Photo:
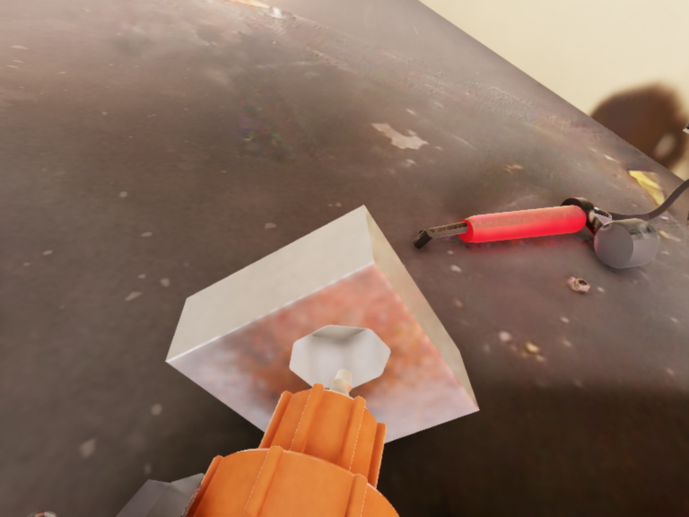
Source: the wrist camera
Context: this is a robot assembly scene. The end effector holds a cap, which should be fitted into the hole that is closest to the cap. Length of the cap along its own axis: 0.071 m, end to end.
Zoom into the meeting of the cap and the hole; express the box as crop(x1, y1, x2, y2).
crop(210, 187, 540, 517)
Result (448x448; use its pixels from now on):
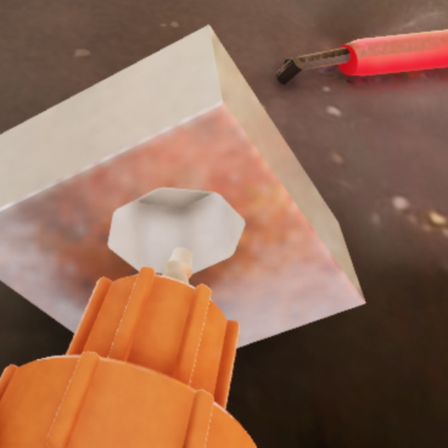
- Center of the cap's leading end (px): [183, 254]
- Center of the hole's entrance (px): [176, 234]
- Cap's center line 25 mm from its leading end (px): [160, 327]
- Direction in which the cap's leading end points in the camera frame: [0.23, -0.56, 0.79]
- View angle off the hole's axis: 52°
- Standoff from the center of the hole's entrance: 7 mm
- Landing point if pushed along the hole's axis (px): [181, 233]
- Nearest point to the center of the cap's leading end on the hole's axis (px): [177, 254]
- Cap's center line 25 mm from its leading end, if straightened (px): [188, 332]
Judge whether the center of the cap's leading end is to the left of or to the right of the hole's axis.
Right
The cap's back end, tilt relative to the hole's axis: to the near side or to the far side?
Near side
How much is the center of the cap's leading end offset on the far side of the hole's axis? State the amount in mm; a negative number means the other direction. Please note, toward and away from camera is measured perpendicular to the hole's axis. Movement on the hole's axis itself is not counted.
0
